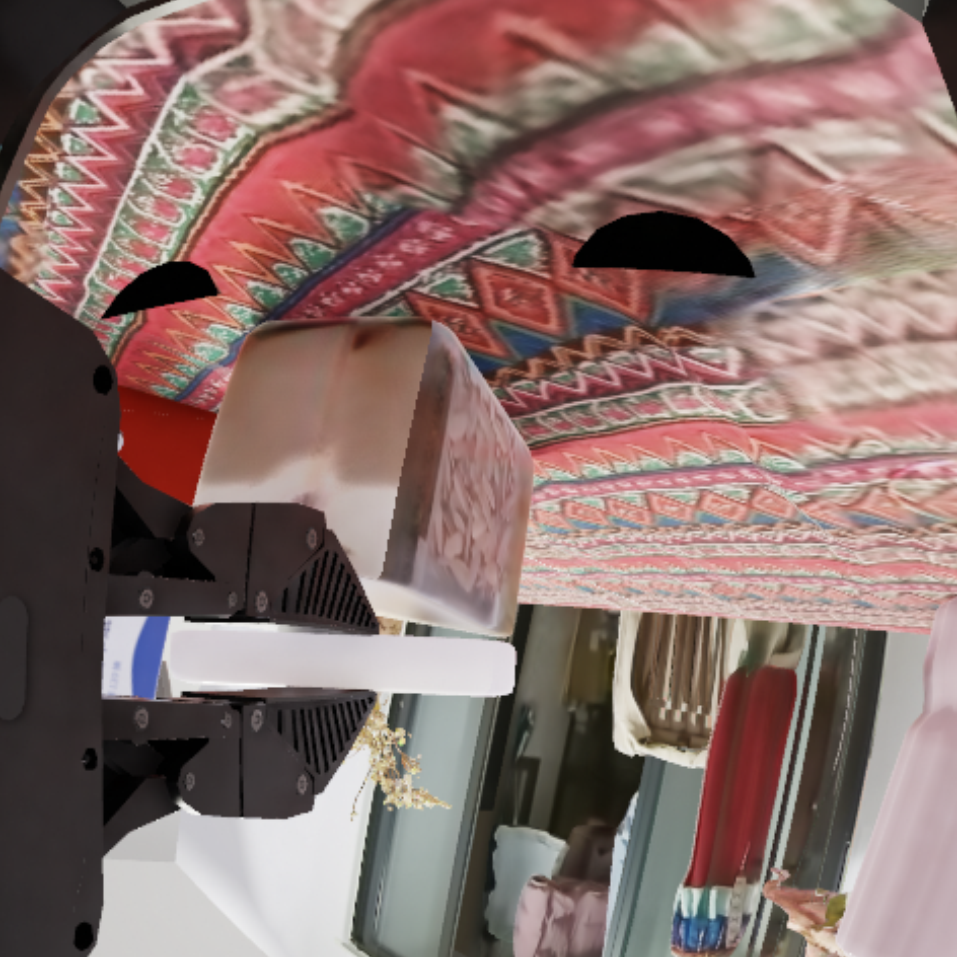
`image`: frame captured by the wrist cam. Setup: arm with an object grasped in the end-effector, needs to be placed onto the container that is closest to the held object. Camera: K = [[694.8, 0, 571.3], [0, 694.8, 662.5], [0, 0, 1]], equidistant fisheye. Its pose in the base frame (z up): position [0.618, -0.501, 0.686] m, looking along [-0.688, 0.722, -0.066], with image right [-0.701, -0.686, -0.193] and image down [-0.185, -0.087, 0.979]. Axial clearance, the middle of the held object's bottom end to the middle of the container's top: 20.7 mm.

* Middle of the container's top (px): (365, 599)
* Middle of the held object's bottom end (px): (354, 643)
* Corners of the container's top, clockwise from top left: (171, 546), (391, 577), (515, 640), (350, 611)
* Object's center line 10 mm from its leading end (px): (353, 666)
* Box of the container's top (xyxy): [171, 546, 515, 640]
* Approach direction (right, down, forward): [0.19, -0.98, 0.07]
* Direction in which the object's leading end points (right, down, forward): [0.03, -1.00, 0.03]
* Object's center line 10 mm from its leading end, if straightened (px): (349, 666)
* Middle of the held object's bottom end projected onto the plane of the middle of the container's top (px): (365, 595)
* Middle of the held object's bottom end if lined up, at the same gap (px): (355, 644)
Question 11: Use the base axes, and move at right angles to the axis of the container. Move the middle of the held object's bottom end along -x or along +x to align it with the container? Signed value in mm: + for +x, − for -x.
-8.1
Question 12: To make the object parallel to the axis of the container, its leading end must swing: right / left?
Right
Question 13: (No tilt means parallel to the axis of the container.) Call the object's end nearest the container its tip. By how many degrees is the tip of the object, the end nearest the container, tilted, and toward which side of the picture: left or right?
10° to the left
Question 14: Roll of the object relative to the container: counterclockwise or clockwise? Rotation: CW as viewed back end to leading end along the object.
Clockwise
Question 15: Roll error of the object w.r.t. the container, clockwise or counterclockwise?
Clockwise
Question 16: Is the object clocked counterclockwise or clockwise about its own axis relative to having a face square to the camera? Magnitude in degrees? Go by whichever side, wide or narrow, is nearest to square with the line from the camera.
Counterclockwise, 12°
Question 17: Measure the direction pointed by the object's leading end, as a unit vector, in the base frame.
[0.15, 0.09, -0.99]
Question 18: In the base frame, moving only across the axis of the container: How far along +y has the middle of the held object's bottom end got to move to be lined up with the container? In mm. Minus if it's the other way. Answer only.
16.0
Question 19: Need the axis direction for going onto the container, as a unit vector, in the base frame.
[0.00, 0.00, -1.00]
